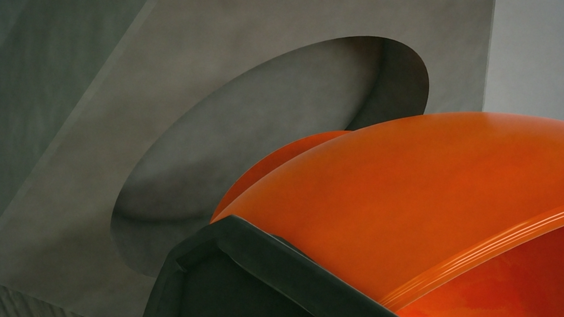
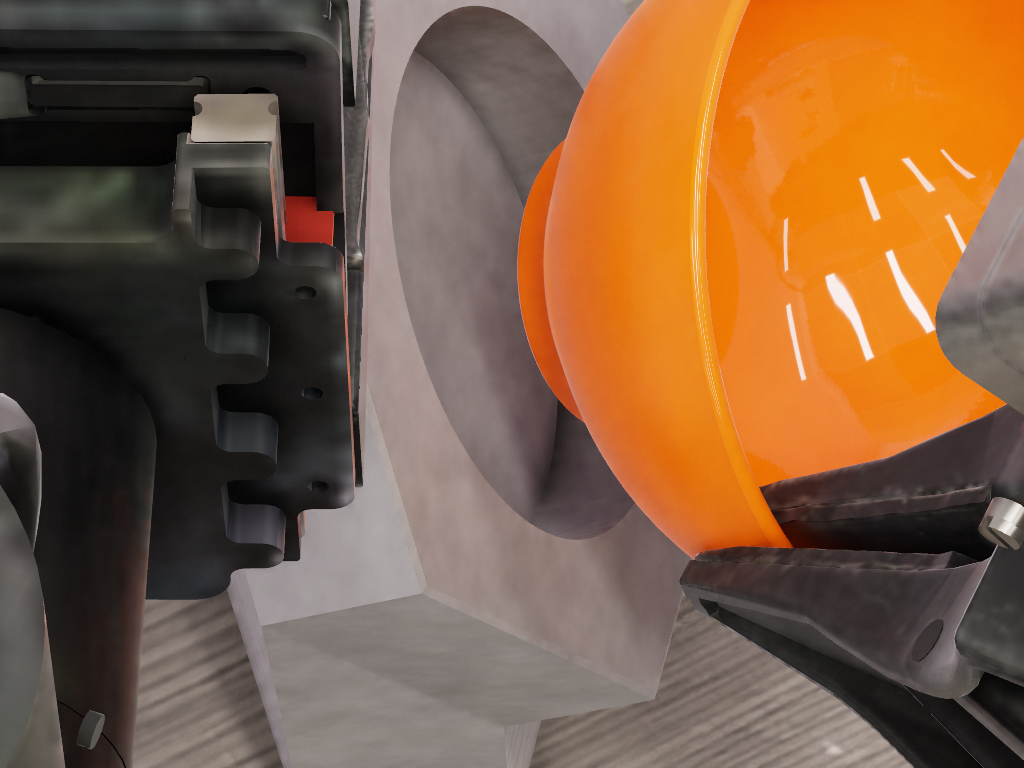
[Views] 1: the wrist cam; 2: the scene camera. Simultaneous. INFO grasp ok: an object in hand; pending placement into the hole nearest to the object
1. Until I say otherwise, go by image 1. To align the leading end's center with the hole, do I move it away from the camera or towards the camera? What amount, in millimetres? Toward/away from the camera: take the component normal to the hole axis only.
Away, 6.0 mm
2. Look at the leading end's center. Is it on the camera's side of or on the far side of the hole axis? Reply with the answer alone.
Camera's side
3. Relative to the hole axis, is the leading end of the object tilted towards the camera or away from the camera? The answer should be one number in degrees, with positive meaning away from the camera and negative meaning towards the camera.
+13
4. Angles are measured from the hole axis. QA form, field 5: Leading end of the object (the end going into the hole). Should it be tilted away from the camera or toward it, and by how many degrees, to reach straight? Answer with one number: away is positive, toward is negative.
-13°
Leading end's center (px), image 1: [305, 214]
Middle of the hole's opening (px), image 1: [281, 175]
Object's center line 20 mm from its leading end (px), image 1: [348, 280]
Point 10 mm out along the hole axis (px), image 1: [302, 206]
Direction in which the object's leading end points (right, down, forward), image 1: [-0.41, -0.62, 0.67]
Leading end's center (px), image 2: [608, 278]
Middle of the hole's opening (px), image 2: [533, 271]
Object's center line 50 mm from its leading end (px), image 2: [880, 260]
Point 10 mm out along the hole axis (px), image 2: [588, 257]
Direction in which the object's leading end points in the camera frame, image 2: [-0.79, 0.04, 0.61]
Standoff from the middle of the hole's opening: 14.8 mm
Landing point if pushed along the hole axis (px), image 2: [526, 298]
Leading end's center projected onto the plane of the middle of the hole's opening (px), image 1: [274, 166]
